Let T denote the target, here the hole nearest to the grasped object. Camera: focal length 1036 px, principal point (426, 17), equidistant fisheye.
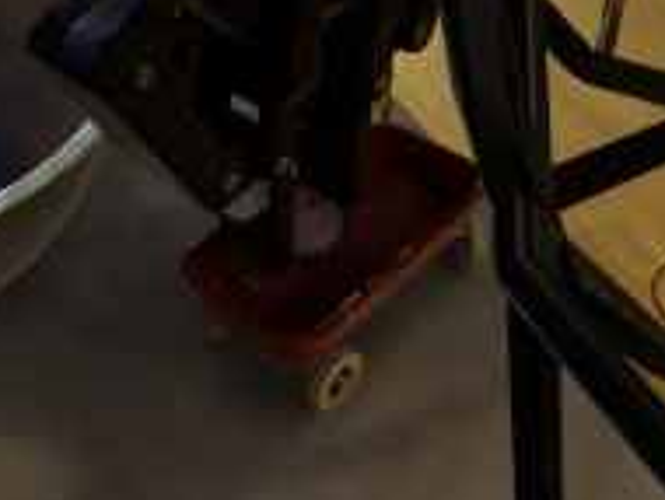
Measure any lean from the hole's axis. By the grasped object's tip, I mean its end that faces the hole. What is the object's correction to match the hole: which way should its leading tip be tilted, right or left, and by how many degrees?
Left, 4 degrees
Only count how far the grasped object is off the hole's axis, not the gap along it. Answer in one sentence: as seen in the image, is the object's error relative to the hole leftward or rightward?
Its error is leftward.
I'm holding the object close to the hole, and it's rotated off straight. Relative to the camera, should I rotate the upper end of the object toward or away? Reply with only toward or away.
away
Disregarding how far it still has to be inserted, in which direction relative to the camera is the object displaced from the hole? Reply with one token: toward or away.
toward
